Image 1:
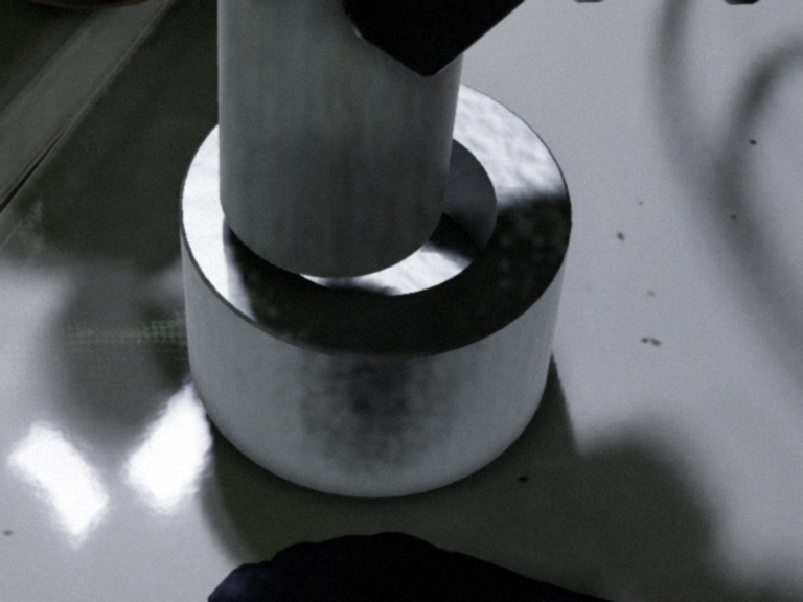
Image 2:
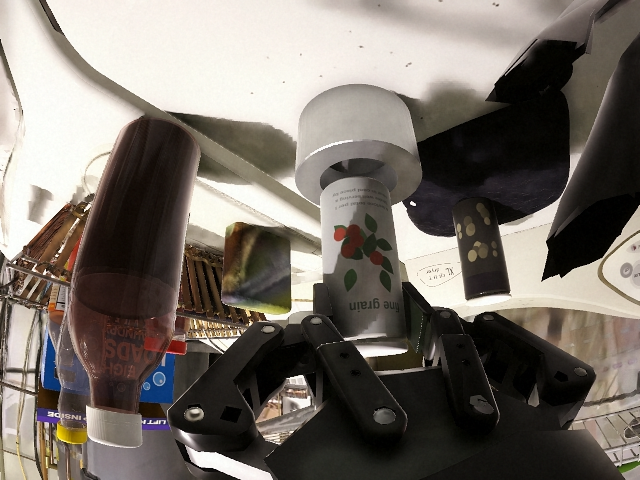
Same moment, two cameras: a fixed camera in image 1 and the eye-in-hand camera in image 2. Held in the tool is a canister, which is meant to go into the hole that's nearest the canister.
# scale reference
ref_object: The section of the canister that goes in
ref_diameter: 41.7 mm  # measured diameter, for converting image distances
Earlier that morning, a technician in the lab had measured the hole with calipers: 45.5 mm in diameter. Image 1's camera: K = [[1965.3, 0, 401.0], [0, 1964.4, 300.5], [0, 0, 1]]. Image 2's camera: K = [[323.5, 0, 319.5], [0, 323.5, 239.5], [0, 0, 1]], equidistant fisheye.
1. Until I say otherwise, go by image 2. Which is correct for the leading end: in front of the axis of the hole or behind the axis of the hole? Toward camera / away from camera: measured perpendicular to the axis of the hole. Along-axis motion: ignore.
behind

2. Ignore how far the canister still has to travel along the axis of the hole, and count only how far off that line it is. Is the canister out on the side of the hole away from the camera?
Yes

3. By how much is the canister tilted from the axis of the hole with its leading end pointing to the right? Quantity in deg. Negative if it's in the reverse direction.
-1

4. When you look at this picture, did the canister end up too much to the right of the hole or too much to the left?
left

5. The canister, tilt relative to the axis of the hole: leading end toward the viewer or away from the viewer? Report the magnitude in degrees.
0°

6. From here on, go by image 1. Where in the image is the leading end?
[332, 198]

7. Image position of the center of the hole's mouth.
[376, 202]

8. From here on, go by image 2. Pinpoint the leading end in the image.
[354, 194]

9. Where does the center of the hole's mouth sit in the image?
[358, 182]

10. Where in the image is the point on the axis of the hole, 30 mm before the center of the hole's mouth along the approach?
[361, 228]

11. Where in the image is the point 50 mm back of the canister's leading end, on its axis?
[360, 275]

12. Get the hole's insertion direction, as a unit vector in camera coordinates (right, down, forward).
[0.01, -0.92, 0.40]

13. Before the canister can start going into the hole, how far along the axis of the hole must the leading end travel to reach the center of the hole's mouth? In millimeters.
3.4 mm

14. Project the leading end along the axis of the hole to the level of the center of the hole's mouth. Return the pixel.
[354, 190]

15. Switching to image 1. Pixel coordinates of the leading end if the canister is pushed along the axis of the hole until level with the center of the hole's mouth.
[332, 210]
